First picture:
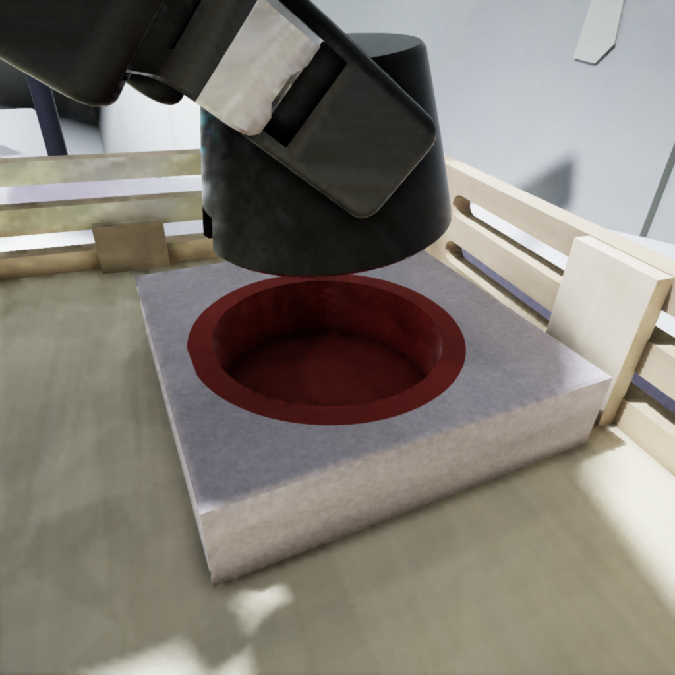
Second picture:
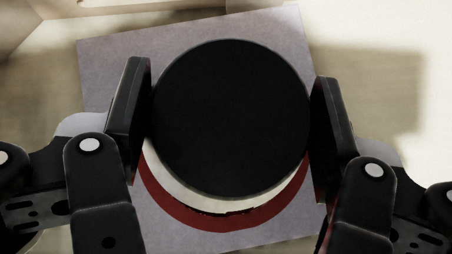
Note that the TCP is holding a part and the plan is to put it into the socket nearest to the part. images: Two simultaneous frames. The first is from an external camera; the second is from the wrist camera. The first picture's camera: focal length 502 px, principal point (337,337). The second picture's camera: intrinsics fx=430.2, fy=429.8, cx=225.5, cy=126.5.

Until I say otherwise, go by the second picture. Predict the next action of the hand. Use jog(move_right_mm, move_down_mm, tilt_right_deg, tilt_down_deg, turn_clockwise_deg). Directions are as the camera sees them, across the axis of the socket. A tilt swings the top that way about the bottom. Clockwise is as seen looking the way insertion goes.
jog(0.0, -0.7, -2, -6, 0)
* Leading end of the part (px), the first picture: (327,217)
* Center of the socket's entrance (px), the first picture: (327,331)
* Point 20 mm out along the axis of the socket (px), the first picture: (328,269)
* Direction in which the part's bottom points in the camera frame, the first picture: [0.07, 0.80, 0.60]
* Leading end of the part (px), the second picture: (224,128)
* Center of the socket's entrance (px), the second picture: (223,142)
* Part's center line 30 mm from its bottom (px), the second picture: (230,120)
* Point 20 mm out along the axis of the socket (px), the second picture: (223,134)
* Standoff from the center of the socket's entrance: 34.4 mm
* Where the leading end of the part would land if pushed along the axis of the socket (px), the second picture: (223,143)
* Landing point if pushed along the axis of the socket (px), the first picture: (325,332)

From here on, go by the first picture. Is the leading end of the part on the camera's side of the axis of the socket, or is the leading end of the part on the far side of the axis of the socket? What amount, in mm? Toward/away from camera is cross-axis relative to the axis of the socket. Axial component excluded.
Camera's side, 0.2 mm
